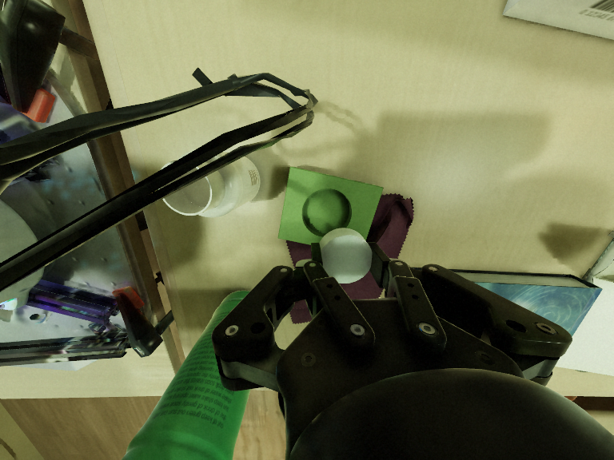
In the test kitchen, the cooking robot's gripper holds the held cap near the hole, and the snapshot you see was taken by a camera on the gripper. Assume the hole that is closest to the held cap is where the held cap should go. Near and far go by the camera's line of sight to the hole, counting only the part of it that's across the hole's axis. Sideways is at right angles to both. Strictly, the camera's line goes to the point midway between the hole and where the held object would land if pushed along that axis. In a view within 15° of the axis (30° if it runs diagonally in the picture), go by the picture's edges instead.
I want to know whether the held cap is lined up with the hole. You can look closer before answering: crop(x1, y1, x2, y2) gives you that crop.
crop(240, 150, 420, 330)
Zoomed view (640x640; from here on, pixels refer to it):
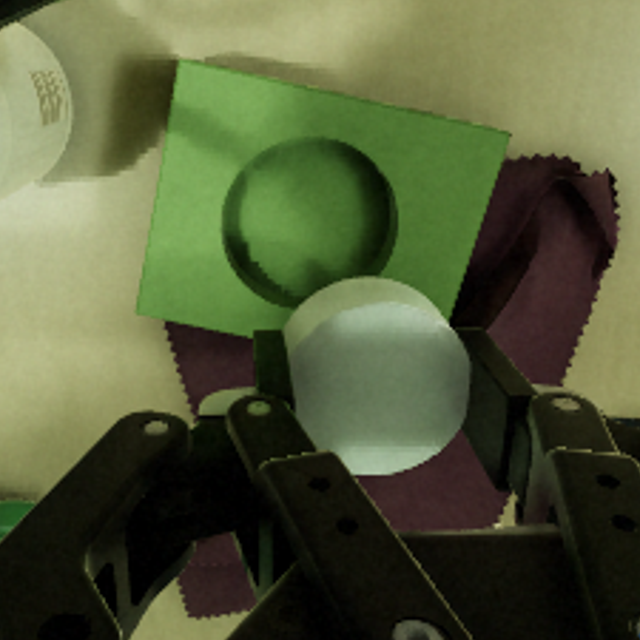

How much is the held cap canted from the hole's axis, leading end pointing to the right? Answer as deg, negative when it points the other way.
-1

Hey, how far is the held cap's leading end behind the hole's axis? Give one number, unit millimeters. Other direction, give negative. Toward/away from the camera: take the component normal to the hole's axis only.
31.7

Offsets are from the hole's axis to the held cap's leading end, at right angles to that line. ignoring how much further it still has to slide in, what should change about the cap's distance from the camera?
make it closer

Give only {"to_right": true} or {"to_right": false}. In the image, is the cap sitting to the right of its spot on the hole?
{"to_right": true}

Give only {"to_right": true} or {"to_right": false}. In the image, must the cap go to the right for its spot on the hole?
{"to_right": false}

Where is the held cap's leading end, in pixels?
(363, 359)

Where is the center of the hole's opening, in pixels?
(309, 227)

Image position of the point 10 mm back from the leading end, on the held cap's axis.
(370, 377)

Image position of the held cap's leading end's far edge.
(388, 431)

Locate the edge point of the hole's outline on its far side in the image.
(336, 305)

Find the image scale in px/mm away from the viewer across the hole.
3.6

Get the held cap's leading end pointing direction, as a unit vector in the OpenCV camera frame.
[0.00, -0.32, 0.95]

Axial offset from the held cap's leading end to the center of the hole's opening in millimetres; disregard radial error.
Can't tell exactly when looking along the axis: about 12 to 31 mm. A look from the side would settle it.

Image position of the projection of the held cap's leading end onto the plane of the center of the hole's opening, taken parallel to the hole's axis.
(351, 326)

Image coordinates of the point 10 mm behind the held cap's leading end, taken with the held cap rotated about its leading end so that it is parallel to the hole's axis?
(370, 377)
